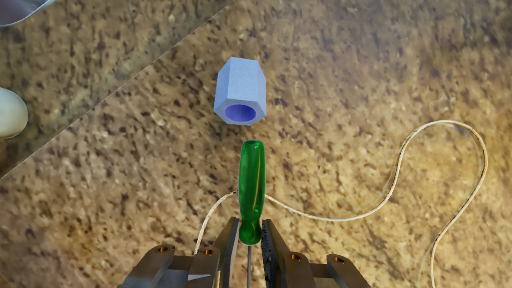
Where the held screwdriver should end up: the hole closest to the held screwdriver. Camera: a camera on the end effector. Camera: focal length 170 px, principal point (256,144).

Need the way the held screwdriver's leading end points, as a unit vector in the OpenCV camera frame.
[0.03, -1.00, -0.08]
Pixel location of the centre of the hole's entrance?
(240,113)
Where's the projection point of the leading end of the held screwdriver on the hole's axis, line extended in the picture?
(239,130)
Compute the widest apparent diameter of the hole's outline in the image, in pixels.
32 px
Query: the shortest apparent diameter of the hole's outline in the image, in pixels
17 px
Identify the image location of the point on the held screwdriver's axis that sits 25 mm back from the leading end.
(252,169)
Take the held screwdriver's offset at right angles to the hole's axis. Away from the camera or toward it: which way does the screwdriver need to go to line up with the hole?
toward
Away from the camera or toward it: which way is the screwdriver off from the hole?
away
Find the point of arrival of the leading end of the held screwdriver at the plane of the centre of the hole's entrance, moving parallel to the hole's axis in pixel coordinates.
(253,124)
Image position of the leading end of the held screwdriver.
(253,140)
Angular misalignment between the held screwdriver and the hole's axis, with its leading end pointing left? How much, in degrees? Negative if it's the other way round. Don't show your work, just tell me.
0
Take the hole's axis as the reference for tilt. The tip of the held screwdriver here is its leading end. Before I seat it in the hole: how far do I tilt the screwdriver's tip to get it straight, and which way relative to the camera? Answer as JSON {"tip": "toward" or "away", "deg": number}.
{"tip": "away", "deg": 27}
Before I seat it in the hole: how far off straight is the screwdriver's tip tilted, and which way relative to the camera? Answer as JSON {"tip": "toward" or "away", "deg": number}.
{"tip": "toward", "deg": 27}
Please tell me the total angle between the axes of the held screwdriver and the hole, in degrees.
27 degrees
